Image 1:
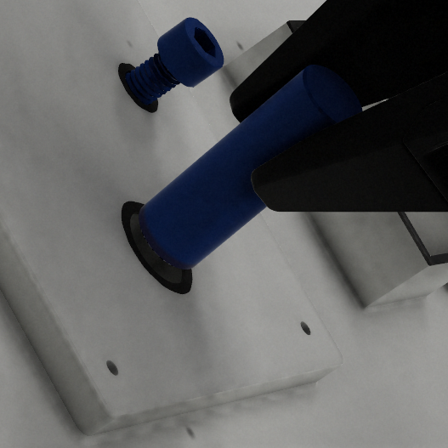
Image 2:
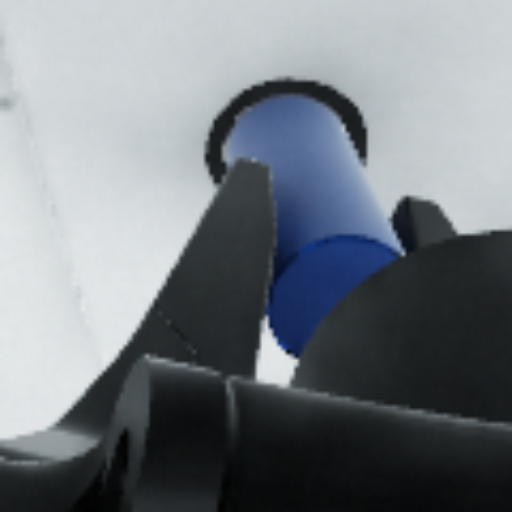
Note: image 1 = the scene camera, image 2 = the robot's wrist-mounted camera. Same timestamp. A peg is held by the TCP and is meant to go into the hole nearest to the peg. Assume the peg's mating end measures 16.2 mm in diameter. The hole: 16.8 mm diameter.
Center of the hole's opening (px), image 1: (157, 247)
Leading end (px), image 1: (167, 237)
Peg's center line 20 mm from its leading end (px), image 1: (232, 182)
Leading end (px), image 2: (286, 149)
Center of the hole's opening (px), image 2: (286, 150)
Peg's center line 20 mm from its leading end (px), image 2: (306, 202)
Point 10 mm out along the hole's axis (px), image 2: (293, 185)
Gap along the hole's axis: 4.0 mm
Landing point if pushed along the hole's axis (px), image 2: (284, 136)
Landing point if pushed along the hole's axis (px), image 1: (152, 247)
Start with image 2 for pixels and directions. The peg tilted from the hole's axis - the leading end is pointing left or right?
Left
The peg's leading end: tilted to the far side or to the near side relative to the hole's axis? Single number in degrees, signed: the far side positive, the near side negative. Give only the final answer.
8
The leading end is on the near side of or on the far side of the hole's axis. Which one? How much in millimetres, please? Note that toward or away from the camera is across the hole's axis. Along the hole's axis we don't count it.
2.3 mm to the near side
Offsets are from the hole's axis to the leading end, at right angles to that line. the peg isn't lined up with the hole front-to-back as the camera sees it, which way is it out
forward, toward the camera
